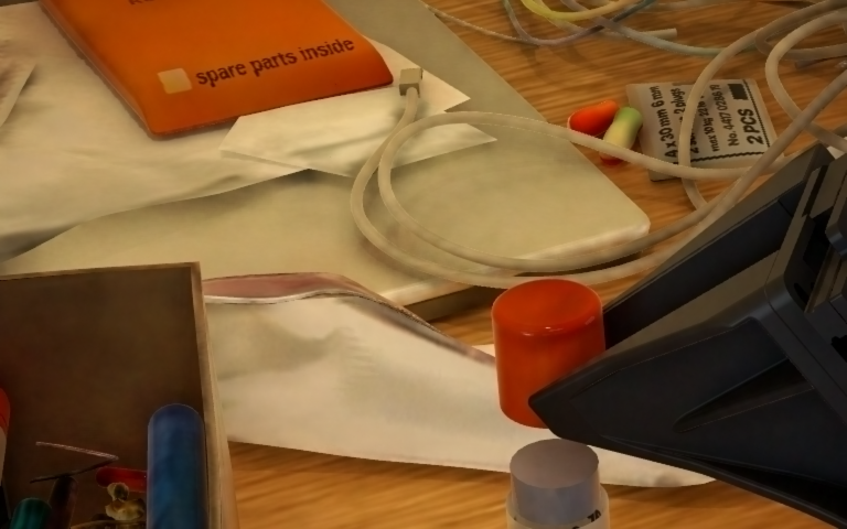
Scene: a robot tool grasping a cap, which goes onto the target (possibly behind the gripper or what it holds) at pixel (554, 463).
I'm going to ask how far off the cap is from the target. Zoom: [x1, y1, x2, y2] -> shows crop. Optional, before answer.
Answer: [360, 180, 690, 510]
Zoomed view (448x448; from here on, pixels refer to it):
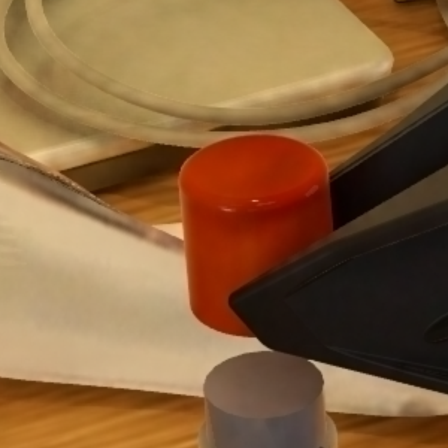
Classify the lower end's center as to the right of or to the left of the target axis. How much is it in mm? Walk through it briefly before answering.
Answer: Lower end at (264,298), target at (263,383)
Gap along the axis ≈ 16.0 mm
Pushed straight on, it lands at (268,373)
Its miss has a component of 5.6 px to the right
Scale that way ≈ 5.51 px/mm
Offset = 5.6 / 5.51 = 1.0 mm
=> 1.0 mm right
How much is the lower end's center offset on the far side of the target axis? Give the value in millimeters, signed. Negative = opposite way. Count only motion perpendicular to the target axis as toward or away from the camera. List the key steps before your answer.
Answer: Lower end at (264,298), target at (263,383)
Gap along the axis ≈ 16.0 mm
Pushed straight on, it lands at (268,373)
Its miss has a component of 10.7 px further from the camera
Scale that way ≈ 3.08 px/mm
Offset = 10.7 / 3.08 = 3.5 mm
=> 3.5
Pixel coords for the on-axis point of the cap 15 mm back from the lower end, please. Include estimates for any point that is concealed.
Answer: (258,226)
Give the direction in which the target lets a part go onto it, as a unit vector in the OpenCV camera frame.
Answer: [0.07, 0.87, 0.49]
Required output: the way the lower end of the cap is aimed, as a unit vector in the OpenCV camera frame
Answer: [0.09, 0.88, 0.47]
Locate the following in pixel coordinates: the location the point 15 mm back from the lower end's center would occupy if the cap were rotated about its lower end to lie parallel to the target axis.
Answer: (260,227)
